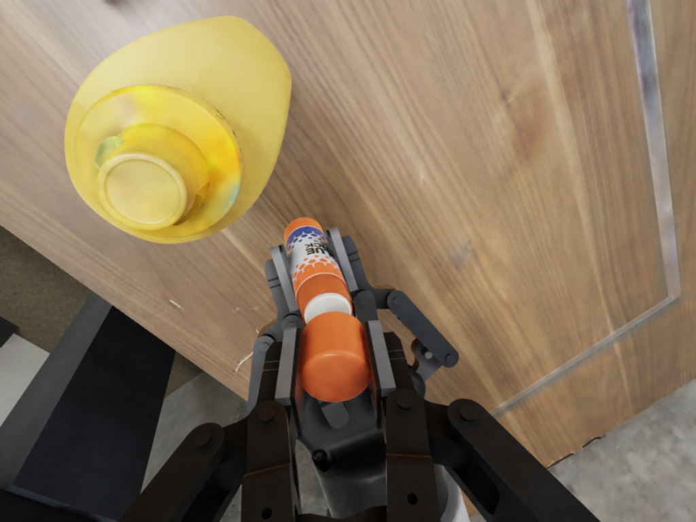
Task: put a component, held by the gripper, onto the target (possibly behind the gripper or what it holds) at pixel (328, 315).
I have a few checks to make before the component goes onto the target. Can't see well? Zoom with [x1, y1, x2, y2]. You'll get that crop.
[270, 270, 430, 430]
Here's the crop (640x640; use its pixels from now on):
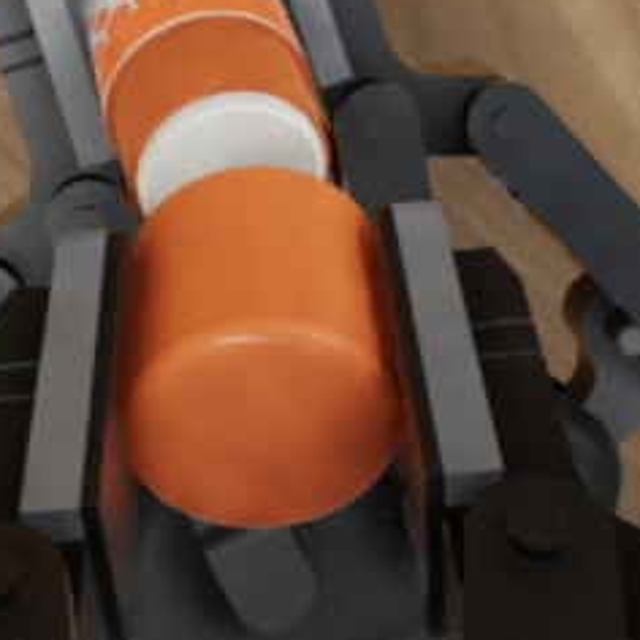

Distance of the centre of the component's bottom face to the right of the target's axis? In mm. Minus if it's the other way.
-1

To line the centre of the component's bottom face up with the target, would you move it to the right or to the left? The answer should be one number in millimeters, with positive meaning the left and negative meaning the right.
-1

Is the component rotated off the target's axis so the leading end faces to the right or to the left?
right

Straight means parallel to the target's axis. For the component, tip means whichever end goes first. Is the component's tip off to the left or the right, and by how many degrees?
The right, 10°
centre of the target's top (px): (235, 183)
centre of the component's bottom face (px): (256, 265)
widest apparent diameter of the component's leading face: 248 px
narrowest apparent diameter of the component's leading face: 191 px
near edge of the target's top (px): (211, 109)
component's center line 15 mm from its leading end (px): (260, 364)
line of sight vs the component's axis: 41°
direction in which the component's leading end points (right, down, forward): [-0.06, -0.48, 0.87]
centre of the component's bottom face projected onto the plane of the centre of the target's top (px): (229, 182)
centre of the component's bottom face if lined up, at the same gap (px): (263, 266)
